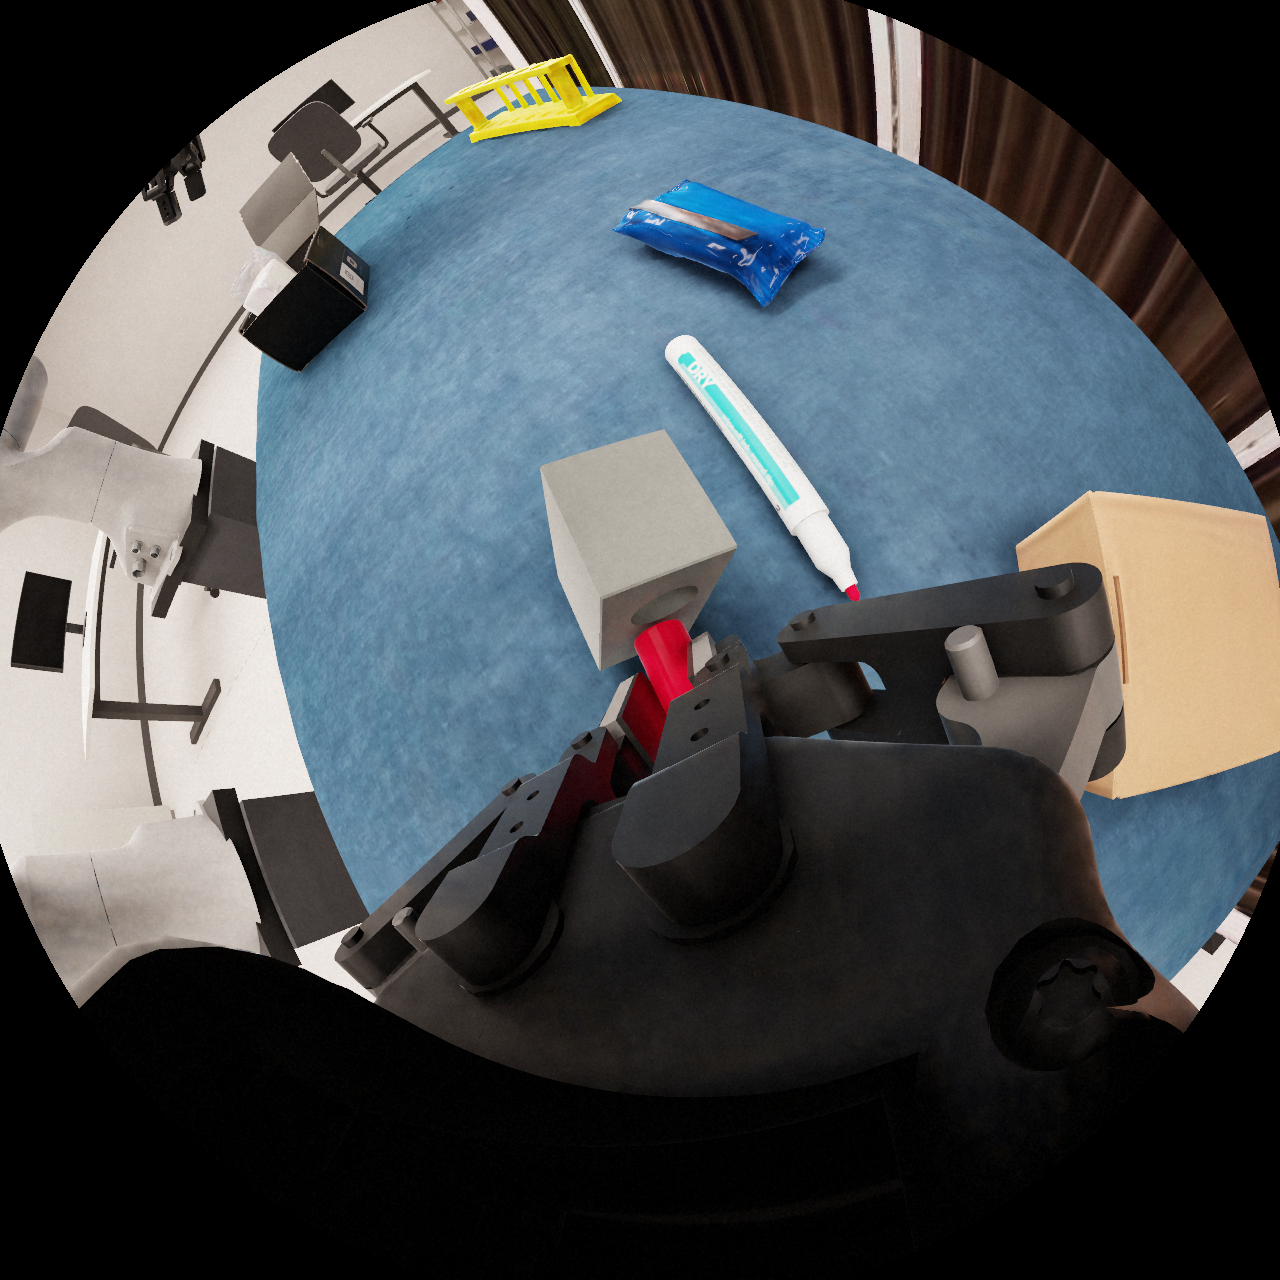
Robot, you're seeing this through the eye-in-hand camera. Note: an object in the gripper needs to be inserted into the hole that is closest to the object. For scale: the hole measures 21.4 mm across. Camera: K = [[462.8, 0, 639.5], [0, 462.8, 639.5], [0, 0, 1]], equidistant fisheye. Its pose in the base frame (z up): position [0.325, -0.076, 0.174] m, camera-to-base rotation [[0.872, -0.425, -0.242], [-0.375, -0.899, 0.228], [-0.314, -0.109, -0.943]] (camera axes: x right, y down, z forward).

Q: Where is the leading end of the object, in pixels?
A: x=658, y=634

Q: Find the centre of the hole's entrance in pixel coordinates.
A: x=665, y=605

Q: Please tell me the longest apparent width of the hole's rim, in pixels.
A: 75

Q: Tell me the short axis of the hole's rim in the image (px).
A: 21

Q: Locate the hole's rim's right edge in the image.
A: x=698, y=589

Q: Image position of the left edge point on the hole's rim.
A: x=631, y=622

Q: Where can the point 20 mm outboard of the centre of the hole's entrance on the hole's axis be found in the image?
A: x=696, y=668

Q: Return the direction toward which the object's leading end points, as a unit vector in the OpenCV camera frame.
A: [-0.40, -0.84, 0.36]

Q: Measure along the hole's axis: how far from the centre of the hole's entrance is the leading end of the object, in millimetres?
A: 3 mm

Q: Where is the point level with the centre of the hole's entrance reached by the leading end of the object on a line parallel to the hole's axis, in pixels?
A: x=654, y=625

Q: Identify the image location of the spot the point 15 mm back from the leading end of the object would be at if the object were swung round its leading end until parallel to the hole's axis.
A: x=679, y=676

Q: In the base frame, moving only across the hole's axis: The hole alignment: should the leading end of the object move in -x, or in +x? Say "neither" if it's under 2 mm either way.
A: +x

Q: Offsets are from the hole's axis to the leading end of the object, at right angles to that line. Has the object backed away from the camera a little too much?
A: Yes

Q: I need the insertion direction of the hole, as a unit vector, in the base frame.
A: [-0.05, 1.00, 0.00]

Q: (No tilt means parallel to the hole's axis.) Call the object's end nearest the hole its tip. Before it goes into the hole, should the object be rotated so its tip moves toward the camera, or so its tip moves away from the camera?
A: It should be rotated so its tip moves toward the camera.

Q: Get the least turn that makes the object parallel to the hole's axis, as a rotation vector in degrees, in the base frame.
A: [7, 0, -1]

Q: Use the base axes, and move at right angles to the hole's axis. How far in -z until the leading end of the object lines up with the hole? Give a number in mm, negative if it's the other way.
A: -13
